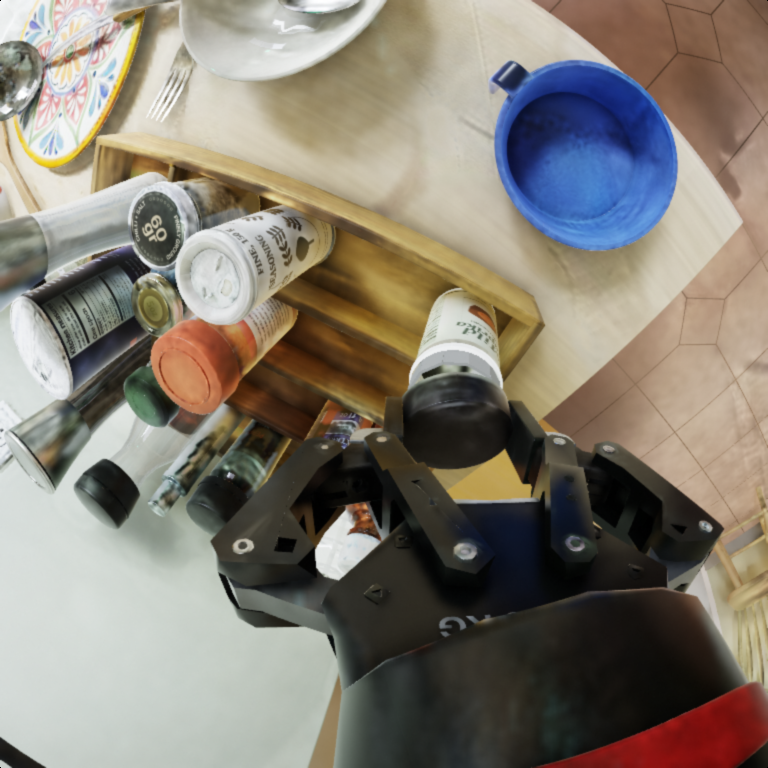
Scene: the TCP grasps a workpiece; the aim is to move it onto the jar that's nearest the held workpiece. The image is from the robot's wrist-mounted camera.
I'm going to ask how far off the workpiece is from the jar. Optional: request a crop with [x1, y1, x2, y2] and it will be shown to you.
[340, 290, 530, 480]
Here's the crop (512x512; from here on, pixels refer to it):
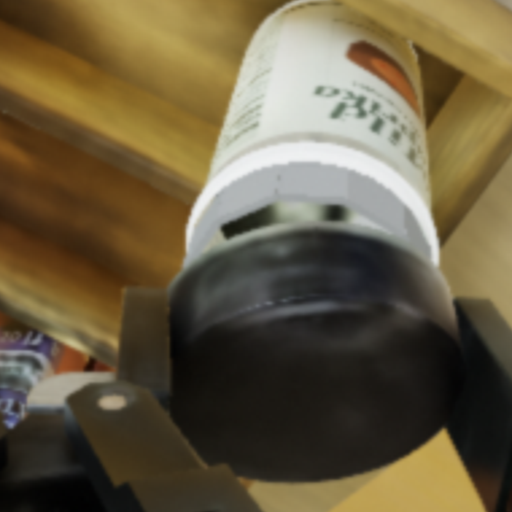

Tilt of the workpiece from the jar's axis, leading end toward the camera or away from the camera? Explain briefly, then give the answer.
If it were straight, the workpiece would be seen about 37° from end-on
It's seen about 50° from end-on
Its tail end leans 50 - 37 = 13° away from the camera, so its leading end points toward the camera
Answer: Toward

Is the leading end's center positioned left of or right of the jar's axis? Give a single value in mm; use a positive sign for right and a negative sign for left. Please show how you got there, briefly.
Leading end at (304, 328), jar at (305, 304)
Gap along the axis ≈ 7.5 mm
Pushed straight on, it lands at (307, 302)
Its miss has a component of 1.7 px right
Scale that way ≈ 5.63 px/mm
Offset = 1.7 / 5.63 = 0.3 mm
Answer: +0.3

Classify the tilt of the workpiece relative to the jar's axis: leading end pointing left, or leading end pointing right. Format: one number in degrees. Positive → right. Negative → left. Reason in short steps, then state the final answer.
Leading end at (304, 328)
10 mm back along its center line: (309, 374)
If it were straight, that would be at (299, 365)
The difference has a component of 10.9 px right
At about 6.08 px/mm, that's 10.9 / 6.08 = 1.8 mm
Its tail end leans asin(1.8 / 10) = 10° that way, so its leading end points left
Answer: -10
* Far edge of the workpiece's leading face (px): (287, 415)
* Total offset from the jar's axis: 0.5 mm
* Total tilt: 16 deg
